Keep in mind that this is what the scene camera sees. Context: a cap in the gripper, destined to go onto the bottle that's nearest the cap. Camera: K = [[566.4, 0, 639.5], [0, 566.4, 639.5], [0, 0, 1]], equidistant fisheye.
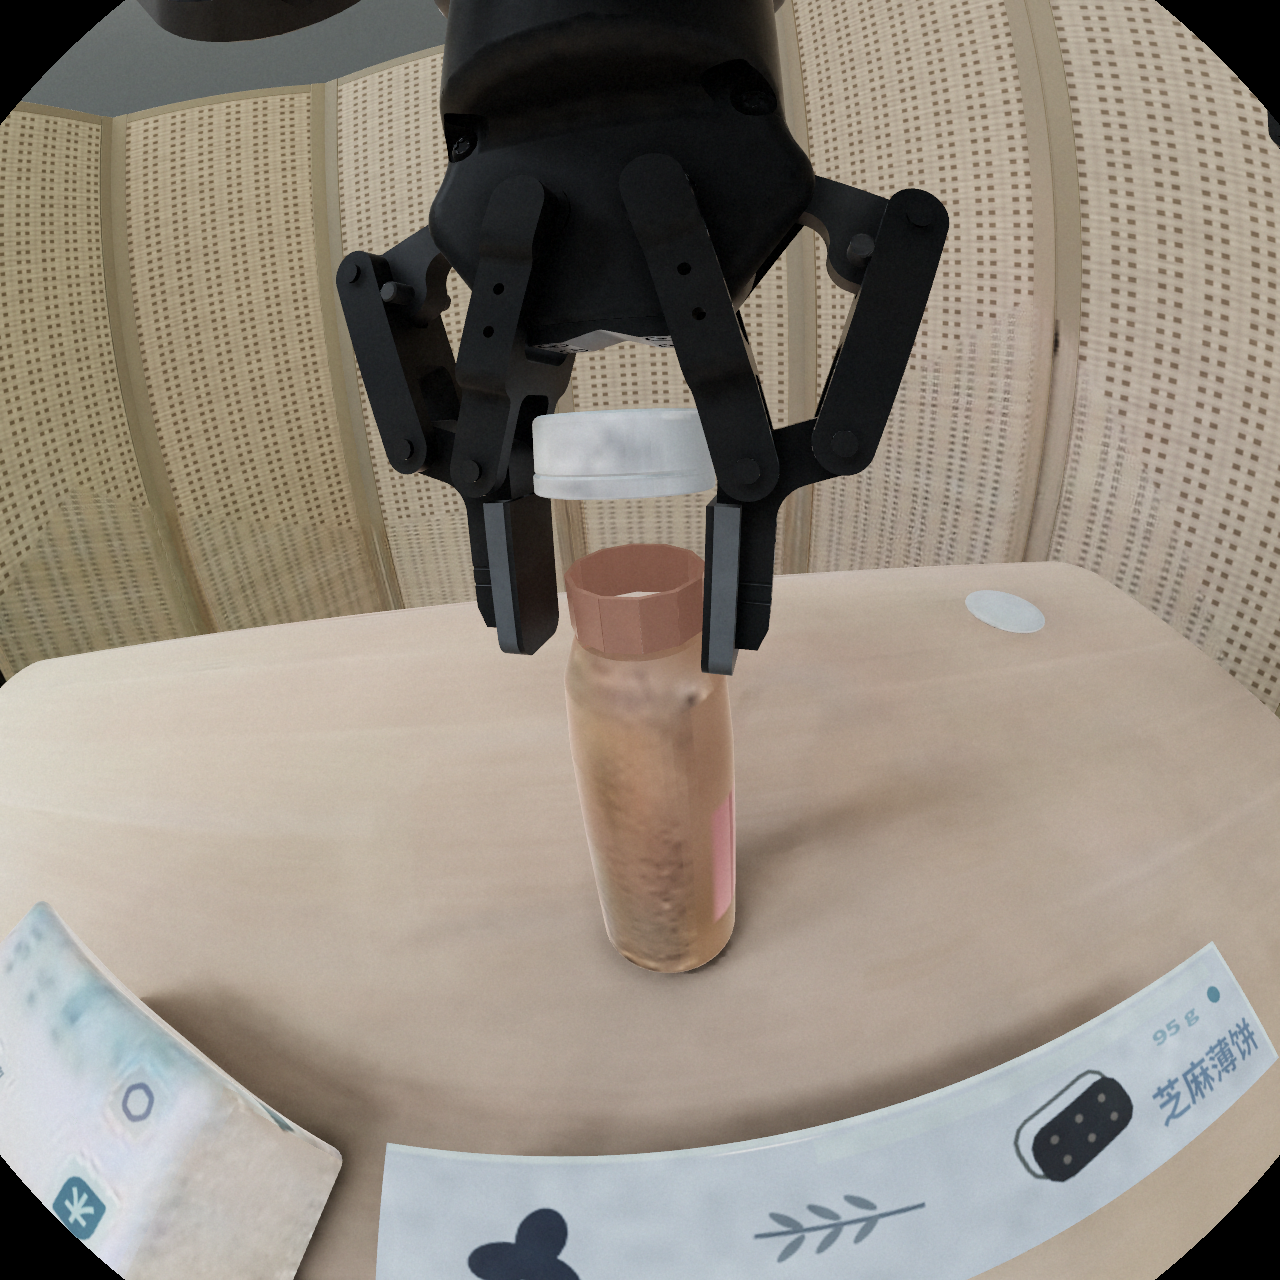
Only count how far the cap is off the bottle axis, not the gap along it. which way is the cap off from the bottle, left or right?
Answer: left

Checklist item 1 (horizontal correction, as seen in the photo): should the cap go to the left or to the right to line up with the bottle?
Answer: Right

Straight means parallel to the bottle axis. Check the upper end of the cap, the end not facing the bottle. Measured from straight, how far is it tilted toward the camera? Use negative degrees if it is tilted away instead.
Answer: -8.3°

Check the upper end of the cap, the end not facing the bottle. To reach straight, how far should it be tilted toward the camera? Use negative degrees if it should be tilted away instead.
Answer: 8.3°

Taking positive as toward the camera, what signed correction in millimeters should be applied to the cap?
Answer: -3.0 mm

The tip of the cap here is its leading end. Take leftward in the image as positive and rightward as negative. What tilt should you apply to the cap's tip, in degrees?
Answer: -1.7°
